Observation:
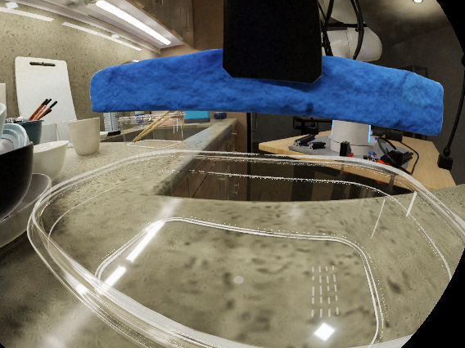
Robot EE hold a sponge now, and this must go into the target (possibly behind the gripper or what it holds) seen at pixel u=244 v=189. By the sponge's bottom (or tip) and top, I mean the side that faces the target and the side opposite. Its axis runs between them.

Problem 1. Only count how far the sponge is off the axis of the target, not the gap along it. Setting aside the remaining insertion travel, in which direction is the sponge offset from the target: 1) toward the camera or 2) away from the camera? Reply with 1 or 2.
2
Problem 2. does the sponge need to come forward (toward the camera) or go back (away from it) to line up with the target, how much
forward, 5.2 mm
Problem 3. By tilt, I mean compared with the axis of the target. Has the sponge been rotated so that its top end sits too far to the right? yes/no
yes
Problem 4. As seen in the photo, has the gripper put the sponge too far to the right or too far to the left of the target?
It has put it too far to the right.
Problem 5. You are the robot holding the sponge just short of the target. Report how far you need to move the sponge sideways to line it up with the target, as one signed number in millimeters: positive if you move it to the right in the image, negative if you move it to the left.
-8.1 mm
